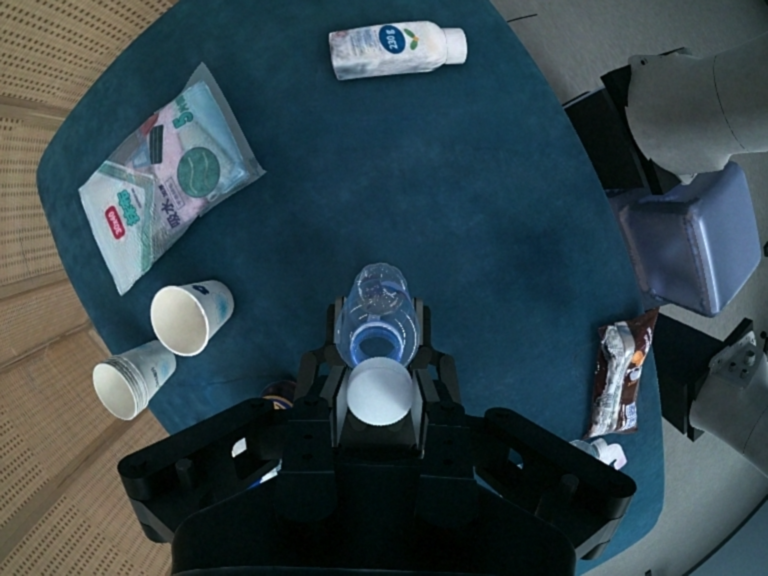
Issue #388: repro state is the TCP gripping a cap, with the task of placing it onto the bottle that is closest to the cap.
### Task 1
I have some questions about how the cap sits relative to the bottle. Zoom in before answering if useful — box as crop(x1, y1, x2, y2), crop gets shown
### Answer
crop(330, 310, 480, 460)
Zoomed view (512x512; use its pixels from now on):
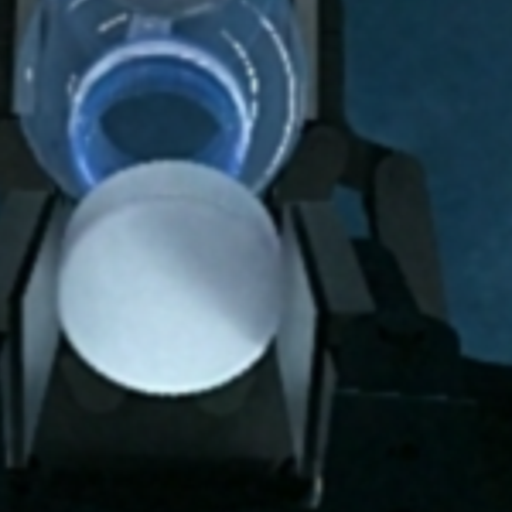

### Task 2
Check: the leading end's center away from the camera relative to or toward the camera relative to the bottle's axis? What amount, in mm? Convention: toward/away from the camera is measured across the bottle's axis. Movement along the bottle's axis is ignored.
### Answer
3.1 mm away

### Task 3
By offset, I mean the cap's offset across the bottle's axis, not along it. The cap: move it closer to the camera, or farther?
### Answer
Closer

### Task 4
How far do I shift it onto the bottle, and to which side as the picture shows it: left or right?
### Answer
2.9 mm to the left

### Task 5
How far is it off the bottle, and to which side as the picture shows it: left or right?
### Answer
2.9 mm to the right

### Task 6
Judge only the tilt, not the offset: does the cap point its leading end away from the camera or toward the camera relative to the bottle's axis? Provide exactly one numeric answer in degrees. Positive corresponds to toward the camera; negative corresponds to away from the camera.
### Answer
-4

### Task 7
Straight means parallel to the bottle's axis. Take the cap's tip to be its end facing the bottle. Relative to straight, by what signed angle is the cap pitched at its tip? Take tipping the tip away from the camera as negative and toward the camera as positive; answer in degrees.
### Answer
-4°
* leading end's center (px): (171, 262)
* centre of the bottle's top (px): (157, 159)
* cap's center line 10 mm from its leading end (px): (169, 293)
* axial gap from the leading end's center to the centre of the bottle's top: 29.2 mm
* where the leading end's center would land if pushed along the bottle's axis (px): (173, 177)
